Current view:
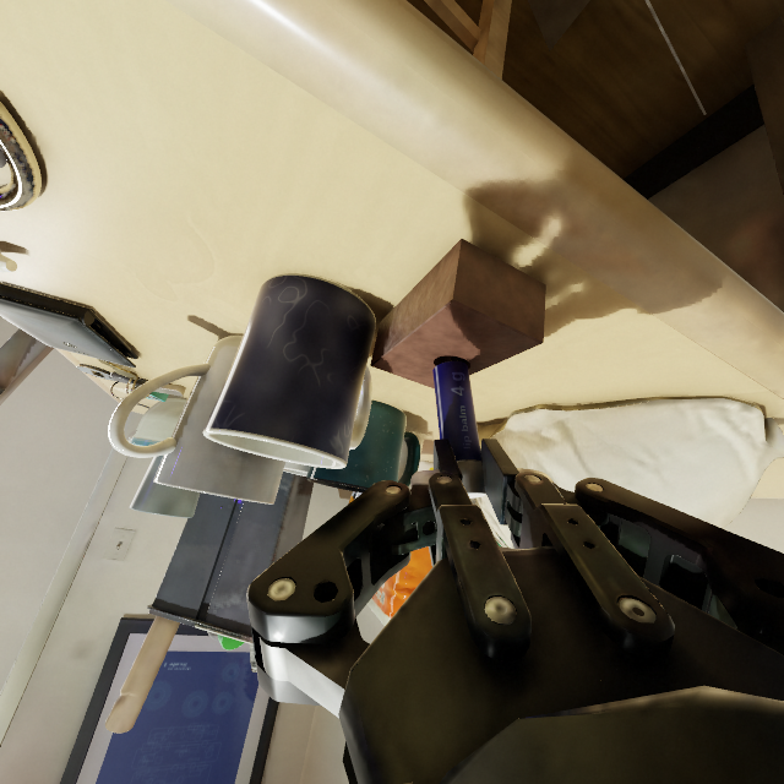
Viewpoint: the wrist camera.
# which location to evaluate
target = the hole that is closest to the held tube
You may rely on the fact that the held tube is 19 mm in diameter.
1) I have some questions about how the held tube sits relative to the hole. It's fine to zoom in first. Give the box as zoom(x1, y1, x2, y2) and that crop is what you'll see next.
zoom(360, 300, 570, 510)
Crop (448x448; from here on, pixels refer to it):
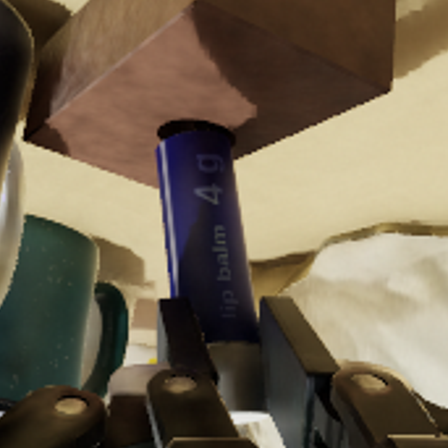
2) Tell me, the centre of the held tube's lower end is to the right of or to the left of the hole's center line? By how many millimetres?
Left, 0.6 mm
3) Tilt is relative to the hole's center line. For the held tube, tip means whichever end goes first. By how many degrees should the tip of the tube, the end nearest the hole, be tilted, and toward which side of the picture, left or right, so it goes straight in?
13° to the right
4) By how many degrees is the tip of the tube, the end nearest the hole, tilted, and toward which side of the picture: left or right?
13° to the left
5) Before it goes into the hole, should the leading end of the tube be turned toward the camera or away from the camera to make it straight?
toward
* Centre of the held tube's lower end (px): (192, 146)
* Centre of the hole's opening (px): (196, 137)
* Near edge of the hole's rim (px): (198, 119)
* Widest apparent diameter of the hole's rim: 80 px
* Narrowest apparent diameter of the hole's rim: 34 px
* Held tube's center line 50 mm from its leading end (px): (217, 342)
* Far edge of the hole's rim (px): (193, 153)
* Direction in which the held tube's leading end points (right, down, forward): [-0.05, -0.91, 0.40]
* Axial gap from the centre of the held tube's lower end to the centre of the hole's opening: 2.9 mm
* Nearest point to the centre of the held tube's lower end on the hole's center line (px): (194, 147)
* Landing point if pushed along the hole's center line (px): (194, 136)
